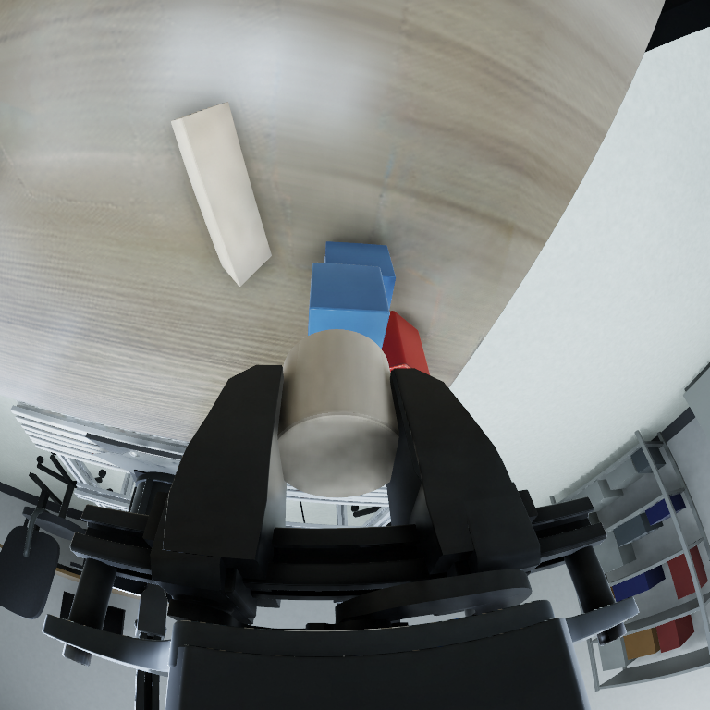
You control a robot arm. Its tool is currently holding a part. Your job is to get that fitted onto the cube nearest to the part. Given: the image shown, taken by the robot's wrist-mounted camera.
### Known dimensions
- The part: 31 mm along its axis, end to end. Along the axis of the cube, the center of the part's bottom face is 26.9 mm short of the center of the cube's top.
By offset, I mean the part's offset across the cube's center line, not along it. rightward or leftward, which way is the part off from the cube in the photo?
leftward
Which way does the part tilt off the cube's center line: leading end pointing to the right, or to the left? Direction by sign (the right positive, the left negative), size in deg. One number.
0
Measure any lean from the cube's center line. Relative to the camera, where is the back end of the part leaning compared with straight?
Toward the camera
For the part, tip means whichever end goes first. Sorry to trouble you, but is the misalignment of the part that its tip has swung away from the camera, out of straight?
Yes
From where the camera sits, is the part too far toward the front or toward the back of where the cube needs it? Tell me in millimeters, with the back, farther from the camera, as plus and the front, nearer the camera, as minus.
-13.4 mm
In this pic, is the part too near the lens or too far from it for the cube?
Too near
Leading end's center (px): (336, 373)
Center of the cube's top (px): (345, 341)
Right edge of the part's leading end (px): (388, 371)
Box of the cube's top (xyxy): [306, 307, 391, 370]
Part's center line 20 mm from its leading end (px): (337, 426)
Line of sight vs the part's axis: 38°
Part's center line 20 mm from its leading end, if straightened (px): (338, 436)
